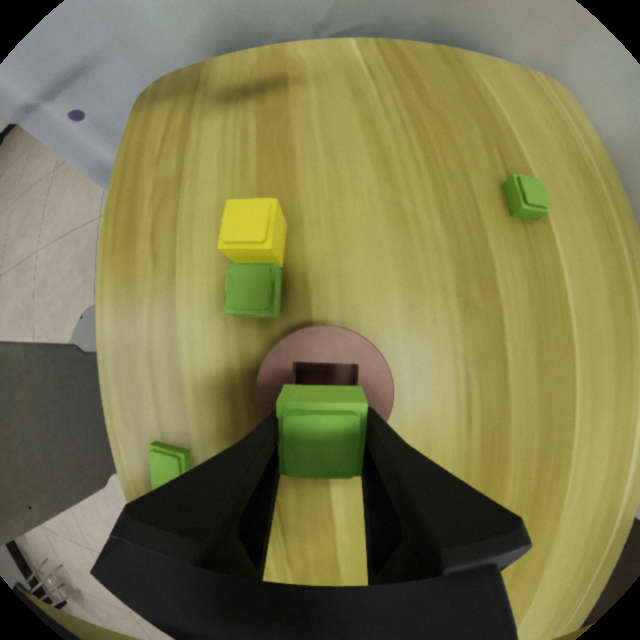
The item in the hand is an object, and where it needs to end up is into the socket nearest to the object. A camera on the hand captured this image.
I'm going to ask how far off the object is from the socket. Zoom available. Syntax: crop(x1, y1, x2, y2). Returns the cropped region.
crop(250, 320, 430, 500)
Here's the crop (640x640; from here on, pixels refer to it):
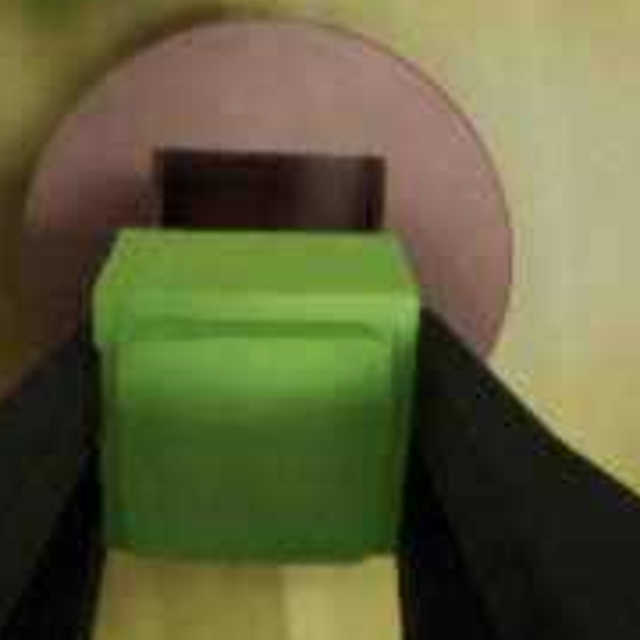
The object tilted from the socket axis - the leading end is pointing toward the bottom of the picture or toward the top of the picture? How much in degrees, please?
10° up
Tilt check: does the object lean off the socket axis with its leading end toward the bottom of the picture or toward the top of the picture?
Up
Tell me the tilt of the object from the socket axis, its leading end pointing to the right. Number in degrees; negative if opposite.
-1
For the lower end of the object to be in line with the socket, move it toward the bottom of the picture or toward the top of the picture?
Up
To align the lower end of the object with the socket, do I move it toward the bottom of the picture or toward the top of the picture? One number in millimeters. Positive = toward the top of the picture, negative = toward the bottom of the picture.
5.7
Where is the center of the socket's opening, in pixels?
x=264, y=268
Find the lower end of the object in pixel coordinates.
x=256, y=356
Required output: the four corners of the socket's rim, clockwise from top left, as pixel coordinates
x=152, y=147, x=386, y=156, x=374, y=382, x=145, y=372
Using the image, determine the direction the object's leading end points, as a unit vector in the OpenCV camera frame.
[0.03, -0.09, 1.00]
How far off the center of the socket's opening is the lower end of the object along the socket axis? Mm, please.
Hard to tell from nearly end-on: probably 18 to 33 mm. A look from the side would help.
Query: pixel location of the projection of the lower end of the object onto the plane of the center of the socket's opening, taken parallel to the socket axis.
x=262, y=306
